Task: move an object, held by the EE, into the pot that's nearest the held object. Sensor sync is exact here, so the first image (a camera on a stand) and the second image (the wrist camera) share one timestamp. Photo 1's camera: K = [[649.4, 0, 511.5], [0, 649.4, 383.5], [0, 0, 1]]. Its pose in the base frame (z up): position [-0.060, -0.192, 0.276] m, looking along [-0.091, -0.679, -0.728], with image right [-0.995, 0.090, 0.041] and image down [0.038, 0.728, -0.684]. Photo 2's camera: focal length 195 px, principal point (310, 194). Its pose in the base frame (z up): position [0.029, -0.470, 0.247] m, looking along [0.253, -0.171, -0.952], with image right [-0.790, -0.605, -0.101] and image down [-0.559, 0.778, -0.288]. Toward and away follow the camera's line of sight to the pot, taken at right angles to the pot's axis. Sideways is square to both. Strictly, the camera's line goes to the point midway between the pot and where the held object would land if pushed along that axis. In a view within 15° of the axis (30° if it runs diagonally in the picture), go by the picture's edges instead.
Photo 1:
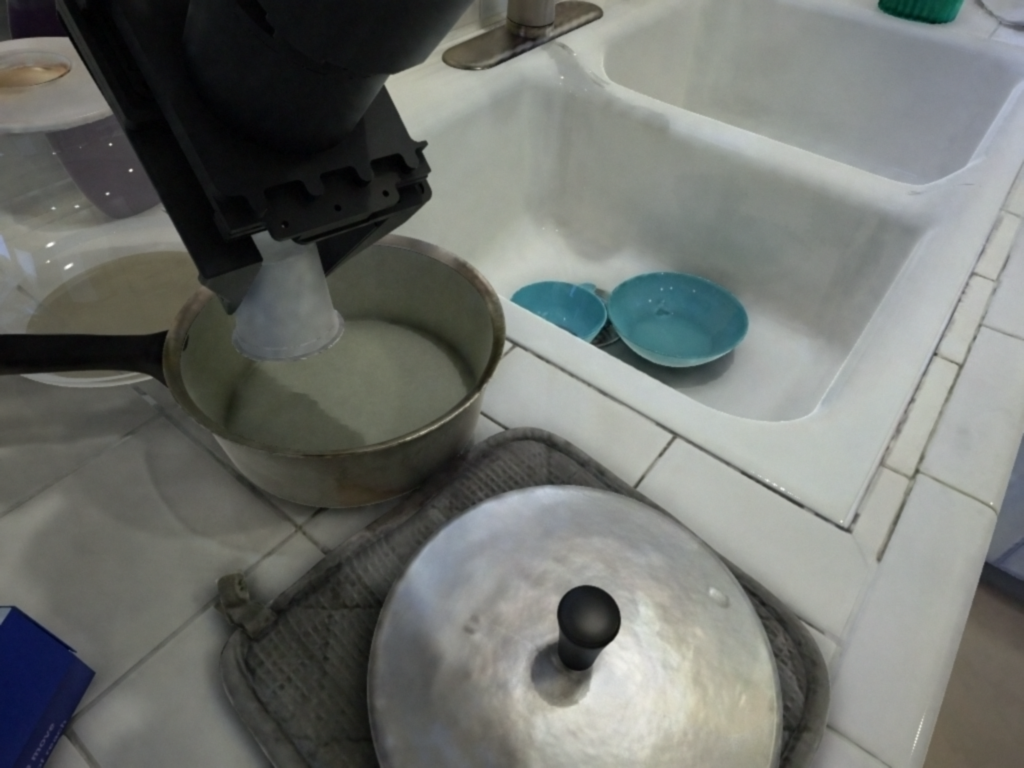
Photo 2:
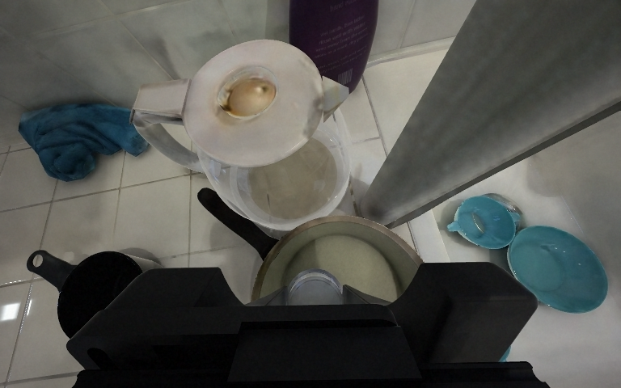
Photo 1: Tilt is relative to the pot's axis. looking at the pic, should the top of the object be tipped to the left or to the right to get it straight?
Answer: left
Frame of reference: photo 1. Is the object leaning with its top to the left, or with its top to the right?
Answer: Top to the right
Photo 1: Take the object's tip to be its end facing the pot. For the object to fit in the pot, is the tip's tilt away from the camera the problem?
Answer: No
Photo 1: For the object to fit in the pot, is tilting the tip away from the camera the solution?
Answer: Yes
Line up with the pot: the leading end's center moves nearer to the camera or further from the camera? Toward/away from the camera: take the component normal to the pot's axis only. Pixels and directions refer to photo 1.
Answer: further
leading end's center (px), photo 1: (289, 330)
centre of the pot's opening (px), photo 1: (340, 325)
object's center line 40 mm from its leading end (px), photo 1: (271, 255)
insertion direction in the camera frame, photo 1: [-0.04, 0.68, 0.73]
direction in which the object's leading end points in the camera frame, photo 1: [-0.02, 0.78, 0.62]
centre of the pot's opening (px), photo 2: (342, 310)
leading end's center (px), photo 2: (315, 301)
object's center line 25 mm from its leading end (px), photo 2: (315, 304)
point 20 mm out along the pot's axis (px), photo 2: (344, 317)
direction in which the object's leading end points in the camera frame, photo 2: [0.02, 0.40, 0.92]
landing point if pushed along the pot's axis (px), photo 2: (315, 299)
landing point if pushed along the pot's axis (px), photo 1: (291, 338)
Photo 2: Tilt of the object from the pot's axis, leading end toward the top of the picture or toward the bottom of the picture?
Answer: down
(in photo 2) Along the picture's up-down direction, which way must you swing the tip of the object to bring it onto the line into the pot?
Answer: Upward
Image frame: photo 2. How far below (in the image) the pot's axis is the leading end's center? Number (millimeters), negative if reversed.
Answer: -7
